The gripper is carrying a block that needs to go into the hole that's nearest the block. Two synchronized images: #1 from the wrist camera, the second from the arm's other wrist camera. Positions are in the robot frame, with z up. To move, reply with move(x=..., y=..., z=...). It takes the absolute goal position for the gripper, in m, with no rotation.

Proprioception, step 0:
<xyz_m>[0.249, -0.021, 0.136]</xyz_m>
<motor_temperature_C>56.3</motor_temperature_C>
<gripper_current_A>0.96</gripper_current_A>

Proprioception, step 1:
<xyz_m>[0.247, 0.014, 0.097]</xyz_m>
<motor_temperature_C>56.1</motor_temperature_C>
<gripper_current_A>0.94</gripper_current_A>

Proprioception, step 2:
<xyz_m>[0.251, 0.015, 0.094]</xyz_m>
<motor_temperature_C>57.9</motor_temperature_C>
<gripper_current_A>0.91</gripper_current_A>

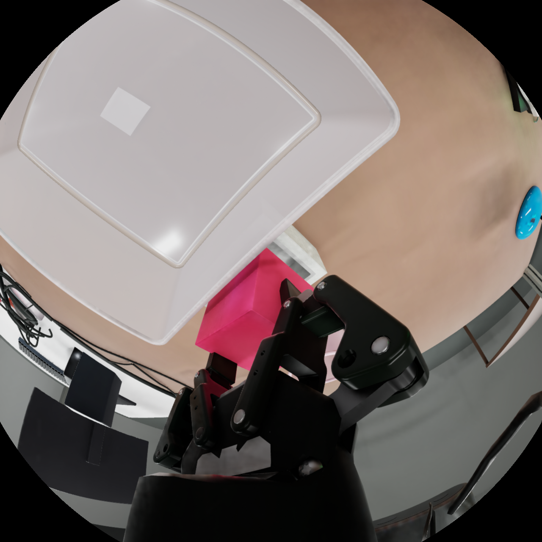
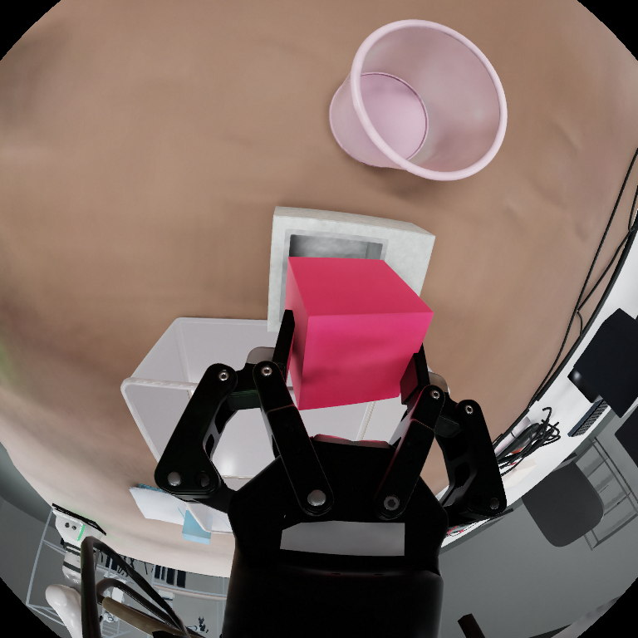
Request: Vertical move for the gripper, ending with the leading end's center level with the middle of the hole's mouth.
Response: move(x=0.251, y=0.015, z=0.074)
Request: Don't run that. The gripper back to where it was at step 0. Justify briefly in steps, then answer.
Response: Now at [0.251, 0.015, 0.094]
Move by [-0.002, -0.036, 0.042]
x: 0.251 - 0.002 = 0.249
y: 0.015 - 0.036 = -0.021
z: 0.094 + 0.042 = 0.136
Answer: move(x=0.249, y=-0.021, z=0.136)
